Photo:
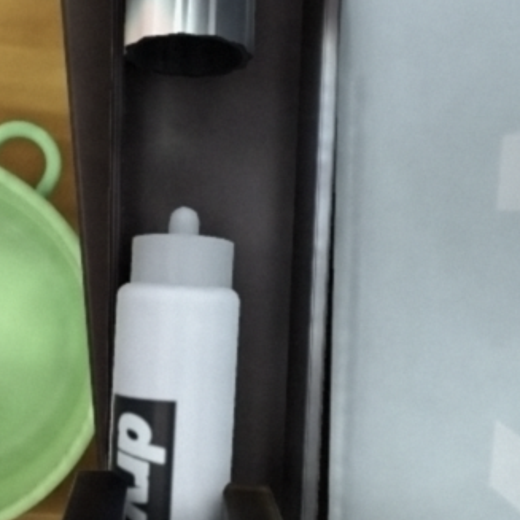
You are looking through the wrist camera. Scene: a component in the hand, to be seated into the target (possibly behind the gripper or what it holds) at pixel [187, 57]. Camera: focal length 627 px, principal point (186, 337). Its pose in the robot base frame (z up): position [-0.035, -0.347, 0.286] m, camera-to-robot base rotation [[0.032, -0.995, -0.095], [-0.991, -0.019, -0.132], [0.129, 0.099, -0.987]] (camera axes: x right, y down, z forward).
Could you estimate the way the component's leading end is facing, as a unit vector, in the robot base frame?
[1.00, -0.03, -0.08]
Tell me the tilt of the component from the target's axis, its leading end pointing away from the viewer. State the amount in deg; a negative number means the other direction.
5
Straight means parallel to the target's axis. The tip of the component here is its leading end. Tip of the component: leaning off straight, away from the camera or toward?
Away
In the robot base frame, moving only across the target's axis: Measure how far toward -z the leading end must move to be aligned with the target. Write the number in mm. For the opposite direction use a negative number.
2
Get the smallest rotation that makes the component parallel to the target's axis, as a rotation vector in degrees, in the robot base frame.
[0, -5, 2]
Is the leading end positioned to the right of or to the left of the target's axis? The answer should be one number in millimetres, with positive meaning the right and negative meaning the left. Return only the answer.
0
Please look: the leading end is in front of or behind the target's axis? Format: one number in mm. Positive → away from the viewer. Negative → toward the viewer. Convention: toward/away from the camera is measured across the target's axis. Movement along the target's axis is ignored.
-2
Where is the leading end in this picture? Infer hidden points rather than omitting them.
(185, 206)
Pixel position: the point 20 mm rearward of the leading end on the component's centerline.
(177, 346)
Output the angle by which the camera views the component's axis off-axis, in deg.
79
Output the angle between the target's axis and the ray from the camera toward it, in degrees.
72
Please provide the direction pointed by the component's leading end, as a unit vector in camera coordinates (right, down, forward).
[0.05, -1.00, -0.01]
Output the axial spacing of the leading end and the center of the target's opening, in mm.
21
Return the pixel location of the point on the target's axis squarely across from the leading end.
(183, 208)
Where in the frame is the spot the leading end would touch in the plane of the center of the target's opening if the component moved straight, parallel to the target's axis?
(190, 52)
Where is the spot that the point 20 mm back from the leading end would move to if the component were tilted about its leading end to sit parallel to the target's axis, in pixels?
(180, 345)
